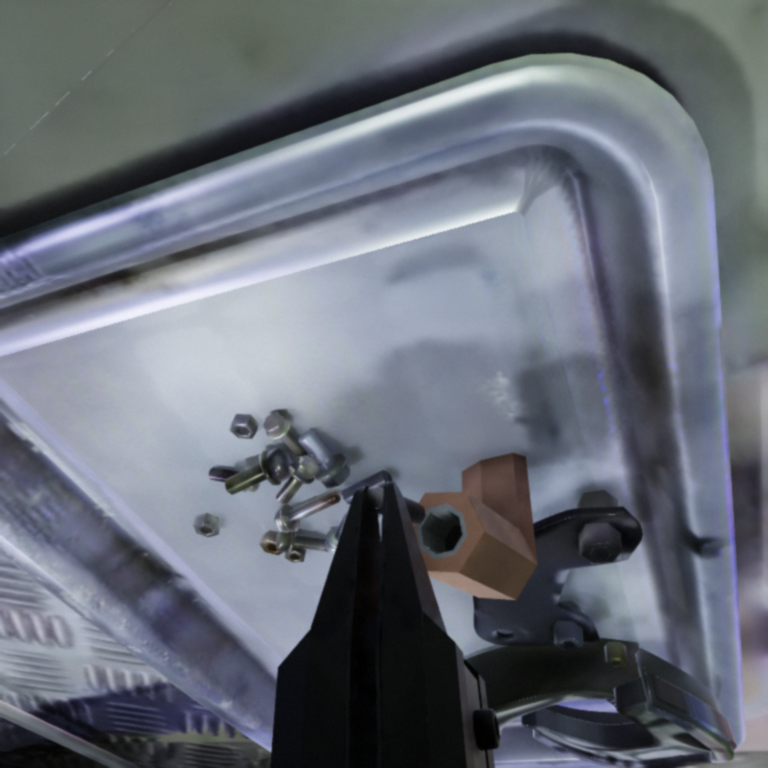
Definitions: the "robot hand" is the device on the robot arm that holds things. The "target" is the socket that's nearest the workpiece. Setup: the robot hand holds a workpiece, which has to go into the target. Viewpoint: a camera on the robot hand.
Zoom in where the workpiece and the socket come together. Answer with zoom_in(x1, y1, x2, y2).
zoom_in(340, 410, 500, 570)
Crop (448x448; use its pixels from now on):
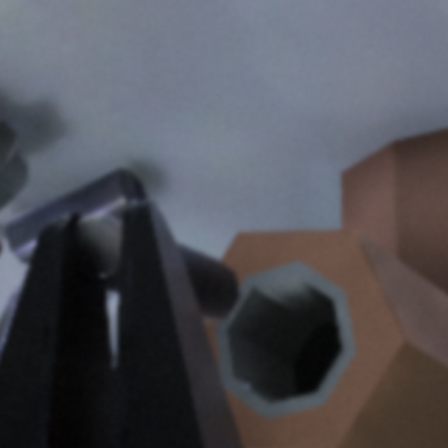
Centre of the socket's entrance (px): [283, 338]
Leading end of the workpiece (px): [212, 291]
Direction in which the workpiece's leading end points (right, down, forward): [0.43, 0.31, 0.85]
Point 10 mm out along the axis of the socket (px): [224, 305]
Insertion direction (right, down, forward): [0.49, 0.41, 0.77]
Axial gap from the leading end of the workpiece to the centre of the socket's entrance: 4.9 mm
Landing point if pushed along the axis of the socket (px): [241, 307]

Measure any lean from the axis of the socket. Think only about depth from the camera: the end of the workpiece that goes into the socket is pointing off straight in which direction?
Away from the camera

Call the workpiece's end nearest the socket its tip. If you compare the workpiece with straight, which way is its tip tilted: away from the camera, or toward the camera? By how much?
Away from the camera, 7 degrees

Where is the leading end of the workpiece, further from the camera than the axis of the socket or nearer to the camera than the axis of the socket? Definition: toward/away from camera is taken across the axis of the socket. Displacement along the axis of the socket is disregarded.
Further

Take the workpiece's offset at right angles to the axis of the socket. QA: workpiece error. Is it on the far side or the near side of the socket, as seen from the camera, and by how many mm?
Far side, 4.5 mm
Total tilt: 8°
